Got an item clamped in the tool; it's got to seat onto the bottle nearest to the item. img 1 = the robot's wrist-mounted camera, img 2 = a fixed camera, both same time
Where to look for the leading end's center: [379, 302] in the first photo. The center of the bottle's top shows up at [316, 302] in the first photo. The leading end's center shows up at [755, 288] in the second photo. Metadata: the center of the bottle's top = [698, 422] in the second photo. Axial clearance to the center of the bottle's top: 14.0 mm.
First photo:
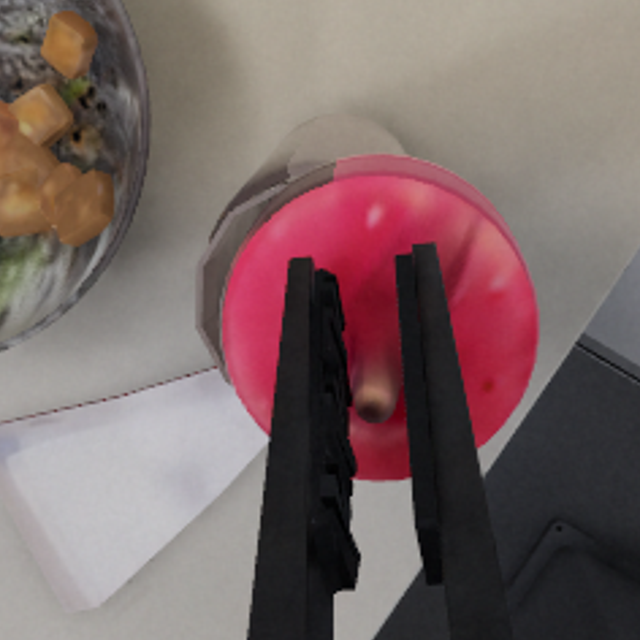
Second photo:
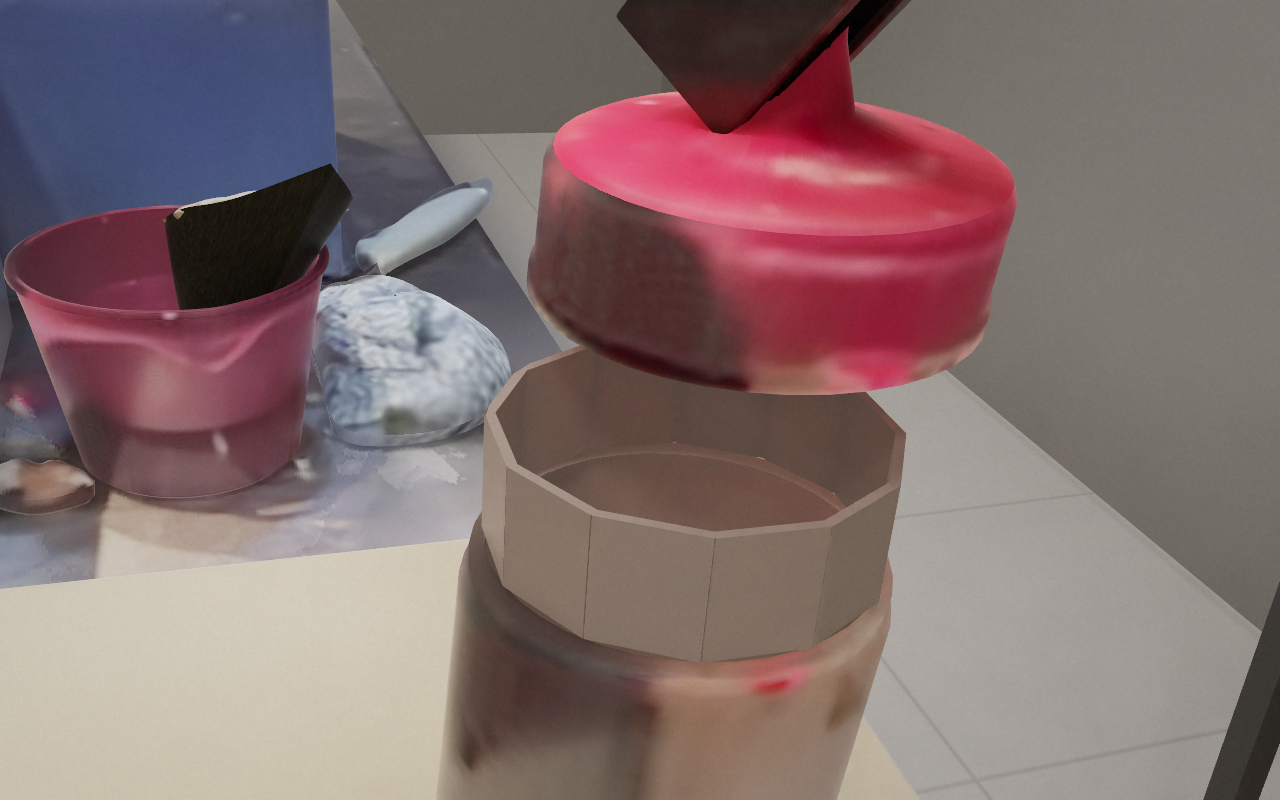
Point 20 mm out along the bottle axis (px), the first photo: [308, 323]
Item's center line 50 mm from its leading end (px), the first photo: [368, 375]
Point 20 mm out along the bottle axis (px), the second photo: [713, 278]
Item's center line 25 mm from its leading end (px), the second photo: [775, 104]
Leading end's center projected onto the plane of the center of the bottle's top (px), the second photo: [744, 382]
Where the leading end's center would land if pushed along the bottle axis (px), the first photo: [380, 289]

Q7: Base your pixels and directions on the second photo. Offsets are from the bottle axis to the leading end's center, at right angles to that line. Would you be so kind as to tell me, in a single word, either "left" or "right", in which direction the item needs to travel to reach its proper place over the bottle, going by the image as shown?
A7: left

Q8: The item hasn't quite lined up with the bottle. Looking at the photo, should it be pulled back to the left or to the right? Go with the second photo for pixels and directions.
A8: It should be pulled back to the left.

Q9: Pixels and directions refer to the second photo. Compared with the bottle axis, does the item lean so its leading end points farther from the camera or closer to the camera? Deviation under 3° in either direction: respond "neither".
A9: neither

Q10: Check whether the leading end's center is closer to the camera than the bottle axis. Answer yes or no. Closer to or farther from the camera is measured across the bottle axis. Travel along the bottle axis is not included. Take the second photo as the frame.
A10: No

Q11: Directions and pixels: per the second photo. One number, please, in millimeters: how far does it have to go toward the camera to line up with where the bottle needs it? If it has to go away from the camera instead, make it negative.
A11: +13.4 mm

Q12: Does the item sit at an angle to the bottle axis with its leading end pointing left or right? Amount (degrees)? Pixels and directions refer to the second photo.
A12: Right, 1°

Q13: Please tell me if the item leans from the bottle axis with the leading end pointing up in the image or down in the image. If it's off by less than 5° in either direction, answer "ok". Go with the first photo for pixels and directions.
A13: ok
